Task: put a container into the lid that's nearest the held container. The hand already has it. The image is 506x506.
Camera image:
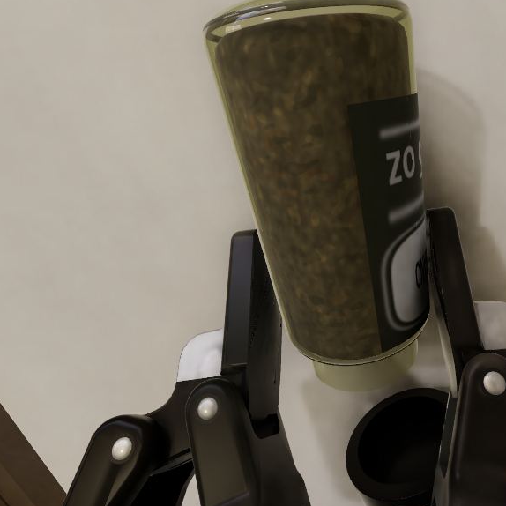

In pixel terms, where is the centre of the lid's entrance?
[404, 434]

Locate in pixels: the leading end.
[364, 349]

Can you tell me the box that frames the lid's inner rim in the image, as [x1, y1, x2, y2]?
[357, 396, 453, 484]

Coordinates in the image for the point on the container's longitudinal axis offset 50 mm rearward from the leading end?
[339, 201]

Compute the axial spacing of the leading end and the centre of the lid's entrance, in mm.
34 mm

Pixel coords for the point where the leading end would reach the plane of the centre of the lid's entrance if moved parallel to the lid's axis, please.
[402, 427]

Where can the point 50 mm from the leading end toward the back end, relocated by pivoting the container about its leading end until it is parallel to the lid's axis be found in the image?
[295, 208]

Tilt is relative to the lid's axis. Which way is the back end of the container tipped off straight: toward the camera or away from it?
The back end is tipped toward the camera.

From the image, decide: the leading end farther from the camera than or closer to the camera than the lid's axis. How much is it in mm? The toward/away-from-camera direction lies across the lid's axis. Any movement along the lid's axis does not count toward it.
farther, 3 mm

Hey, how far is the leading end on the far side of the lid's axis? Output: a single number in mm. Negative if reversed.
+3

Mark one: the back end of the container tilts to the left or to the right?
right

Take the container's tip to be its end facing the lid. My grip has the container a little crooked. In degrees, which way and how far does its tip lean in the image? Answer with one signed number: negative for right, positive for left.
13°
